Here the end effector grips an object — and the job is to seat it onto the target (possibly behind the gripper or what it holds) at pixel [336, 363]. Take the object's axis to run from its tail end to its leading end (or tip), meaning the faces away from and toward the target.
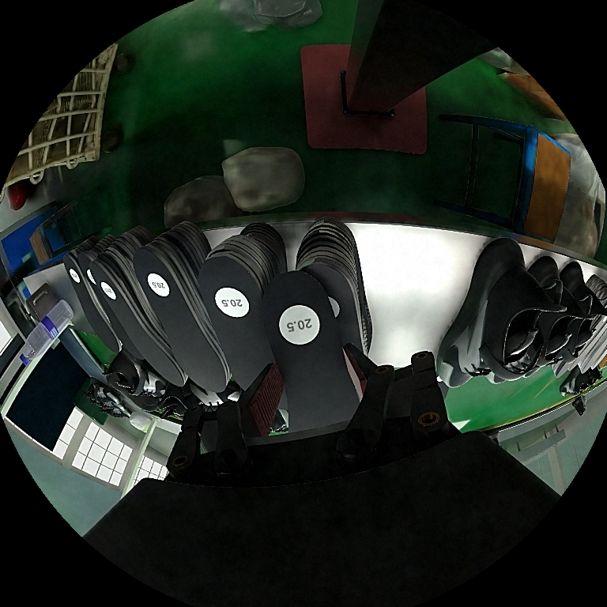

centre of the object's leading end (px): (323, 401)
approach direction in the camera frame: [0.12, -0.61, 0.79]
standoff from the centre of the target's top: 48.8 mm
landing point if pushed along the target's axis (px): (326, 358)

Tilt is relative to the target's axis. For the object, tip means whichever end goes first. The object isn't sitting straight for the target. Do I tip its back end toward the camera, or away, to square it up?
Away

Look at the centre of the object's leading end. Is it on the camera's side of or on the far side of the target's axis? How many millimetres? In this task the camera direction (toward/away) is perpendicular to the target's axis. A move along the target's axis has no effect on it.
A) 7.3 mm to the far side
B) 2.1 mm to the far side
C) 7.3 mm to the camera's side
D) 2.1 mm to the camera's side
C

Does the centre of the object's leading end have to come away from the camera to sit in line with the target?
yes

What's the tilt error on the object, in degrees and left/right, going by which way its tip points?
7° left
